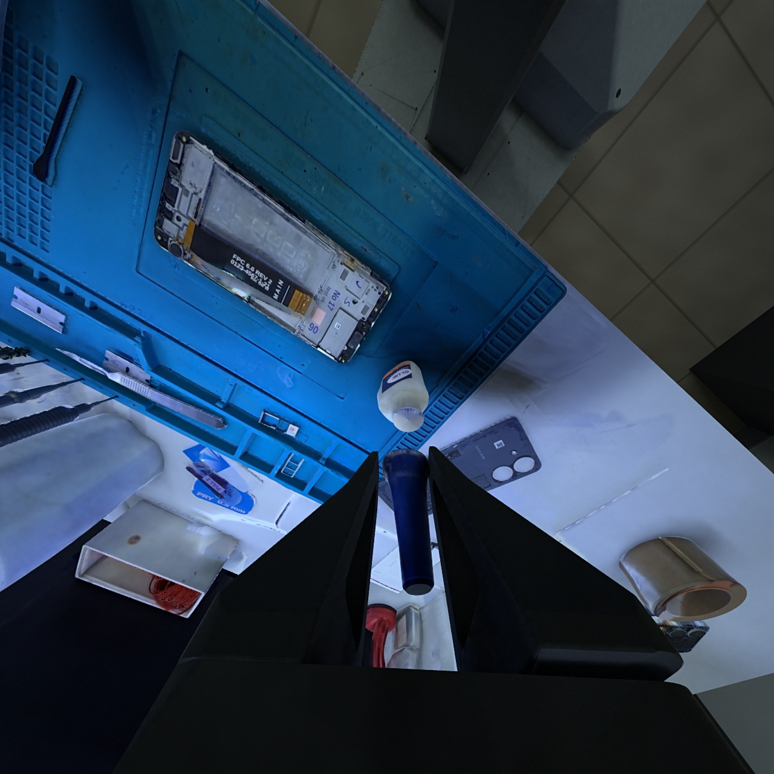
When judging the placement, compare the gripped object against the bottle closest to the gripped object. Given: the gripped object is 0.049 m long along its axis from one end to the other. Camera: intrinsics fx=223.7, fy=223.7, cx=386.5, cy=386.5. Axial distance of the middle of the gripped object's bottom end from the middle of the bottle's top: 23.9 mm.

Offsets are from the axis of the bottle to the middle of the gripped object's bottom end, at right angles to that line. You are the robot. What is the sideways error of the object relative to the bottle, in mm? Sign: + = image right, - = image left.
-2.8 mm
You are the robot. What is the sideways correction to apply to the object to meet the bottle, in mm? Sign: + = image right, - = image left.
+2.8 mm
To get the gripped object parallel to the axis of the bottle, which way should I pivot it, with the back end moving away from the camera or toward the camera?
Toward
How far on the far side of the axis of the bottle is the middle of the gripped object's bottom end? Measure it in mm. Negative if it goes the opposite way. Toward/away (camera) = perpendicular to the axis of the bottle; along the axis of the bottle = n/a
10.4
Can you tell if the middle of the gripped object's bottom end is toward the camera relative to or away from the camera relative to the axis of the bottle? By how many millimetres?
Away, 10.4 mm
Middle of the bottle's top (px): (408, 420)
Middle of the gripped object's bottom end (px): (405, 463)
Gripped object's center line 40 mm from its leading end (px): (416, 557)
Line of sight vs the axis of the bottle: 31.1°
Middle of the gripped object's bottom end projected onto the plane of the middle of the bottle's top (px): (403, 435)
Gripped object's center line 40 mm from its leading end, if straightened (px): (408, 549)
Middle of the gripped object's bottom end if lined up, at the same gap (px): (409, 446)
